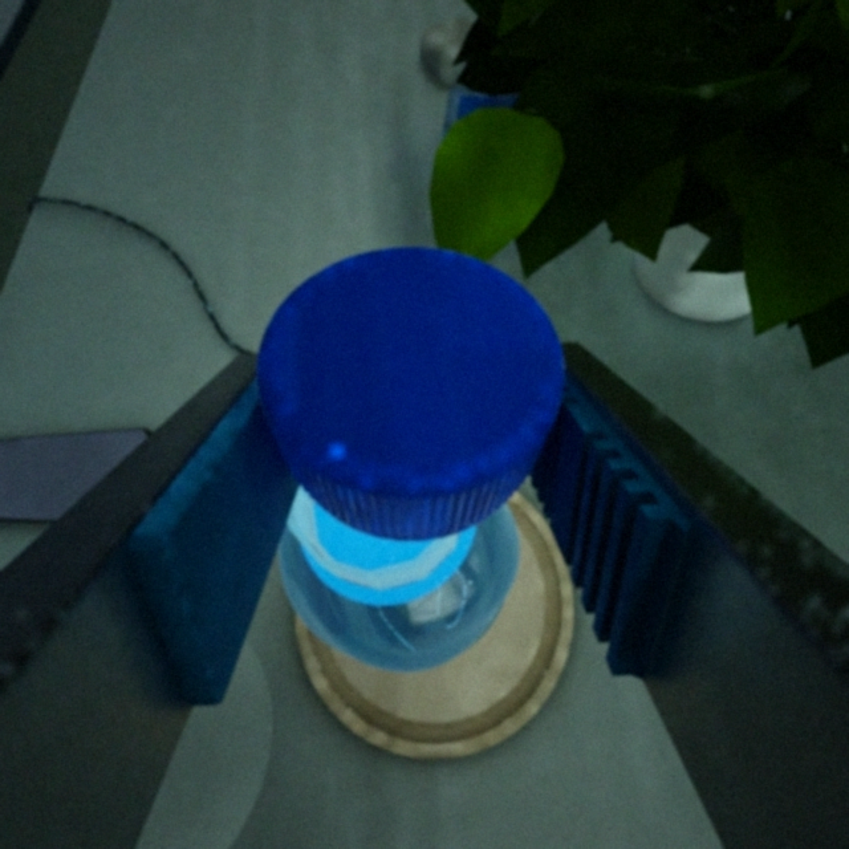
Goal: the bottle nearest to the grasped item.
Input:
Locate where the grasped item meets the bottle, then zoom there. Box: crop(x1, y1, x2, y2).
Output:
crop(120, 210, 610, 700)
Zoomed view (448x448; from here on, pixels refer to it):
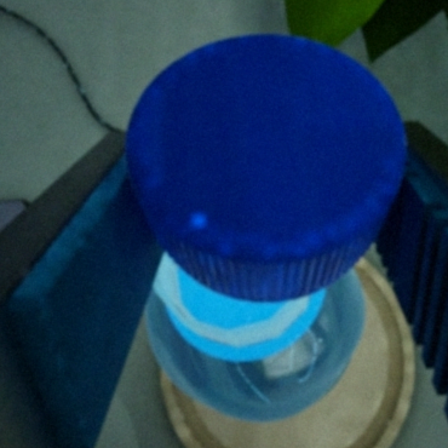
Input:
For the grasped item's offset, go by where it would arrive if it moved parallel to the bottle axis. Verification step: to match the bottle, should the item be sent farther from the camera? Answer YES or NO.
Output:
NO
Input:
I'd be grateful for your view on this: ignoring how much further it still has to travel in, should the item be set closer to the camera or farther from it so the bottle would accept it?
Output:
closer
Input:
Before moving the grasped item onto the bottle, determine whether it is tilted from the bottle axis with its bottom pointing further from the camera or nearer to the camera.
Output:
nearer
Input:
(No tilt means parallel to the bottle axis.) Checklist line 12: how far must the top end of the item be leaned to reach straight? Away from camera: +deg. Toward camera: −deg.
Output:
-3°
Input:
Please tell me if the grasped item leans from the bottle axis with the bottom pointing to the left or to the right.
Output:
left
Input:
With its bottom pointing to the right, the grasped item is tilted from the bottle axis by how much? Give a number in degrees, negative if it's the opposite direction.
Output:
-5
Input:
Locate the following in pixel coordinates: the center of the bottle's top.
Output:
(232,248)
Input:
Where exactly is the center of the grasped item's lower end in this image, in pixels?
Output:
(266,195)
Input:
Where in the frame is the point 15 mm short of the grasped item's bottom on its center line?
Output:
(266,147)
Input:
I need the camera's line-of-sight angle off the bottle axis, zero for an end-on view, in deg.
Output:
20
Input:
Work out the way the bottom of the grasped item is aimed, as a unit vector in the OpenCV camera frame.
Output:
[-0.02, 0.50, 0.87]
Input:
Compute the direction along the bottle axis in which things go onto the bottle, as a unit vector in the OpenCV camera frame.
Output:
[0.05, 0.43, 0.90]
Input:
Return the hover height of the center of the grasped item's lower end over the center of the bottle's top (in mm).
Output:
15
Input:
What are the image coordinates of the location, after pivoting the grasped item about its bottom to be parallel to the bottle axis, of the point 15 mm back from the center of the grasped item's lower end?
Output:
(260,153)
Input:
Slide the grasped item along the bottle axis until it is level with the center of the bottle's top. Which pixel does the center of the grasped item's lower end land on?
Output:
(271,226)
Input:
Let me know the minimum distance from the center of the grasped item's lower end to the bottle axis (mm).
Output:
10
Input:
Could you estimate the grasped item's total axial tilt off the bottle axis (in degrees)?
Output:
6
